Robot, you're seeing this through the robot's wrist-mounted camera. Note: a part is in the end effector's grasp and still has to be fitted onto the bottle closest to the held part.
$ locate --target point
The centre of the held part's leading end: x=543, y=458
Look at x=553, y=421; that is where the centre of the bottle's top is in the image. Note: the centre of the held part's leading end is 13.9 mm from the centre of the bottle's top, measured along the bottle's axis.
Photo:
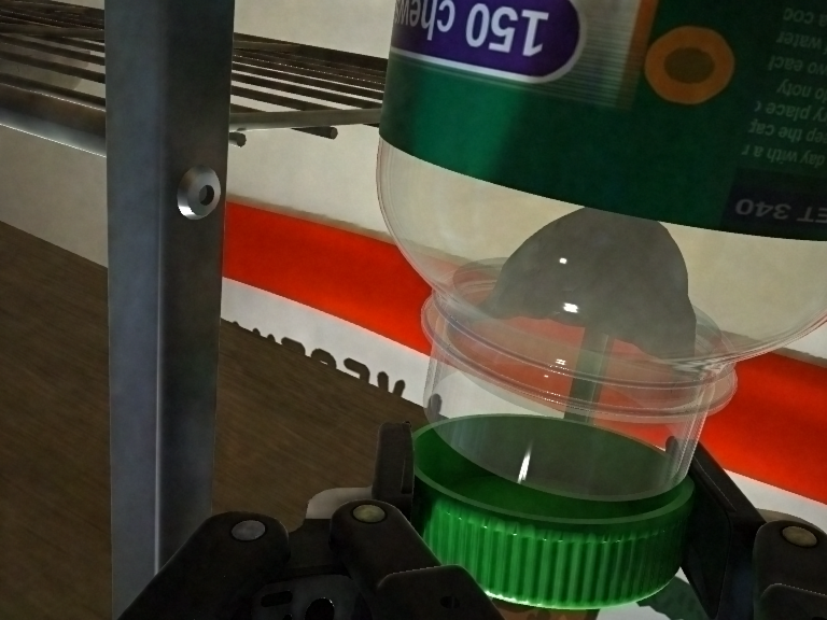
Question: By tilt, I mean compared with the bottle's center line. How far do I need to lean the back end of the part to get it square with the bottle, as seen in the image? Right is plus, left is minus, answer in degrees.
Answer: -8°
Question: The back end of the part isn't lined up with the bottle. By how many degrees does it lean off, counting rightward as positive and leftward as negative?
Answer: +8°
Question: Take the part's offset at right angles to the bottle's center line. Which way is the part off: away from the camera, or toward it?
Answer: away
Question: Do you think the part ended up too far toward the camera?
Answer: No
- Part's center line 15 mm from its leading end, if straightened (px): x=528, y=518
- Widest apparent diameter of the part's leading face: 297 px
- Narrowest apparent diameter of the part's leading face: 106 px
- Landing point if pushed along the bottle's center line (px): x=557, y=399
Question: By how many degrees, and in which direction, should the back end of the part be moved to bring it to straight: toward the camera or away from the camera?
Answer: 10°, away from the camera
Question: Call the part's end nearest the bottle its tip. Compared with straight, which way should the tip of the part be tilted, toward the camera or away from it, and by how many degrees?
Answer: Toward the camera, 10°
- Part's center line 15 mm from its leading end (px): x=537, y=526
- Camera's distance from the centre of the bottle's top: 14.5 cm
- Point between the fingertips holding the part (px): x=530, y=459
